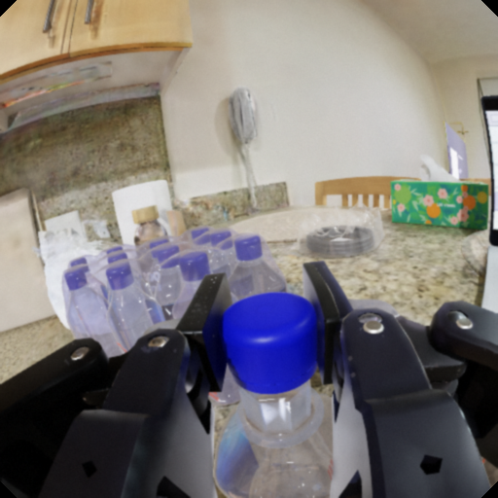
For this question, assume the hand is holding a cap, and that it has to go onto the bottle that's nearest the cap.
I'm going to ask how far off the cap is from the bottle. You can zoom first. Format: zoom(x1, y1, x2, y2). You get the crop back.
zoom(190, 280, 370, 460)
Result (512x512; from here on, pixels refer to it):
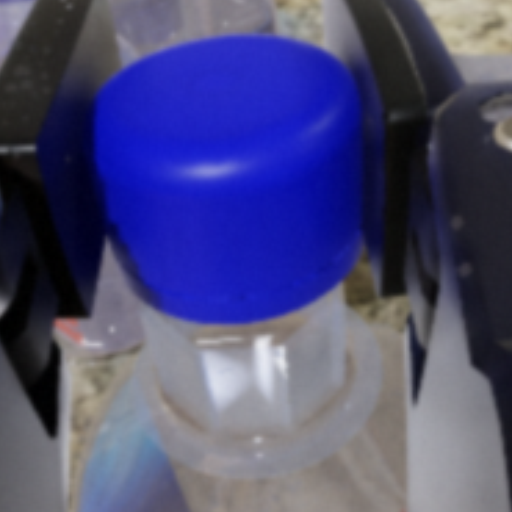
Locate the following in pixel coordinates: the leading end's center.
(239, 233)
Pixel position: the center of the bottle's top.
(241, 280)
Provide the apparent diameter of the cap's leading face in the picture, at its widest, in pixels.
253
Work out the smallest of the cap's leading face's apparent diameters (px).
162
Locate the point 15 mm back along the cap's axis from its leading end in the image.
(223, 128)
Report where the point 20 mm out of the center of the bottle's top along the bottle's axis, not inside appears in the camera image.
(221, 143)
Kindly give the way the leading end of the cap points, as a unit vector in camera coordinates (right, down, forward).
[0.16, 0.96, 0.22]
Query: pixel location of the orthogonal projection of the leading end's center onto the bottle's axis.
(239, 264)
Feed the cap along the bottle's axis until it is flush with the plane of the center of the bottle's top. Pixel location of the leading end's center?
(242, 249)
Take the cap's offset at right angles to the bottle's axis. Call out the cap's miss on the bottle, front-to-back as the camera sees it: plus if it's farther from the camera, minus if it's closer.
+4.9 mm
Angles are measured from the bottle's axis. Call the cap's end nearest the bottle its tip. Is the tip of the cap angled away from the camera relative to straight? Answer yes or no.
no
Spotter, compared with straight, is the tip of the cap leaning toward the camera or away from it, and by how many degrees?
Toward the camera, 3.2°
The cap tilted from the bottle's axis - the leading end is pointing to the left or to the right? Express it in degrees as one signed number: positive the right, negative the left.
0.5
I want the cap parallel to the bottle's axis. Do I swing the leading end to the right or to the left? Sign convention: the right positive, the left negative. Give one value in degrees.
-0.5
